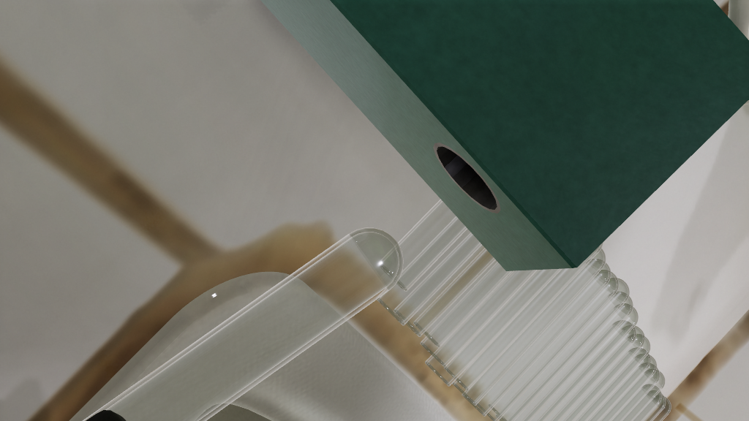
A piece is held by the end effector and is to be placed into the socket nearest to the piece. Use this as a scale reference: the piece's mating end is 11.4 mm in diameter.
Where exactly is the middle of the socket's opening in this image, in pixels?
(466, 178)
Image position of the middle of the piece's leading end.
(397, 242)
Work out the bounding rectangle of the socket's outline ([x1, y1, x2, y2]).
[436, 146, 496, 209]
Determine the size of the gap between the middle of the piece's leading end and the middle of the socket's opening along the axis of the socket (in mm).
15.0 mm
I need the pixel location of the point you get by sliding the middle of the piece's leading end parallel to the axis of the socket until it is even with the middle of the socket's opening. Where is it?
(462, 181)
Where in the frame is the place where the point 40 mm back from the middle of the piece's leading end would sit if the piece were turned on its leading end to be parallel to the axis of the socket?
(212, 414)
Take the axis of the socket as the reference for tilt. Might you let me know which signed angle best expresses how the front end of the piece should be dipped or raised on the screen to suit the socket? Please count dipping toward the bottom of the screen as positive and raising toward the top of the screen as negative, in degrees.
-8°
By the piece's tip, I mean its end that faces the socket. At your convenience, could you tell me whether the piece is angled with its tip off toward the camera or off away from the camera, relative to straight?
Toward
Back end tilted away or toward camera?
away
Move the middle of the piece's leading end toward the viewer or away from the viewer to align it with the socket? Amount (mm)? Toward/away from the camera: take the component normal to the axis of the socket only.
Toward, 3.1 mm
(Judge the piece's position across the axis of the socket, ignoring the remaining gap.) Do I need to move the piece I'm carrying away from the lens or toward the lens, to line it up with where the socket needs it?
I need to move it toward the lens.
